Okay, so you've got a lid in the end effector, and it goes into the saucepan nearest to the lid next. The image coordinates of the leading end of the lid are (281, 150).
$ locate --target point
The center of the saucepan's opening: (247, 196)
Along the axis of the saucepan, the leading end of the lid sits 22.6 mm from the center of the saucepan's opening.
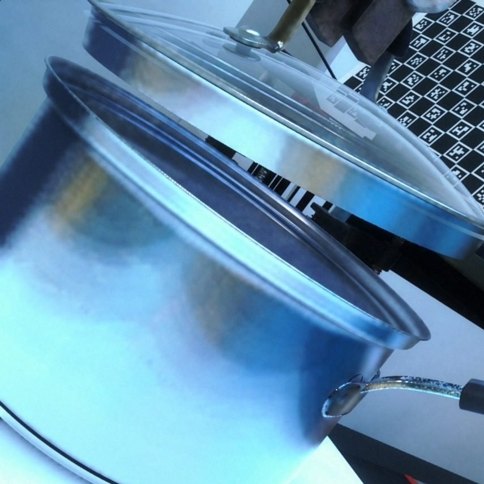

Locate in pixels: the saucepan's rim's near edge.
(228, 222)
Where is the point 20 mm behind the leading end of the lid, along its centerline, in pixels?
(308, 101)
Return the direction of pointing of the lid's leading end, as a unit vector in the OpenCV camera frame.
[-0.48, 0.85, 0.23]
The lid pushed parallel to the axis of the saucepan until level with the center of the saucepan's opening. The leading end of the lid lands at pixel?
(246, 199)
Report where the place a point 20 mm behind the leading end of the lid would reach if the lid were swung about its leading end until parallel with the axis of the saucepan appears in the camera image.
(314, 105)
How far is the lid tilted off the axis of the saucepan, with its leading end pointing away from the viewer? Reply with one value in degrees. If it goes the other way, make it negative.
3
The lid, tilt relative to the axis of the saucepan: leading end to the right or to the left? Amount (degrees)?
Right, 7 degrees
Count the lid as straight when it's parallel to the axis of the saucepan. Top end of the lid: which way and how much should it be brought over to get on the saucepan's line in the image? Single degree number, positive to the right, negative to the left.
7°
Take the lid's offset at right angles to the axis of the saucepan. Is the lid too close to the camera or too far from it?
Too close
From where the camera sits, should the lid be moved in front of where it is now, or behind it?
behind
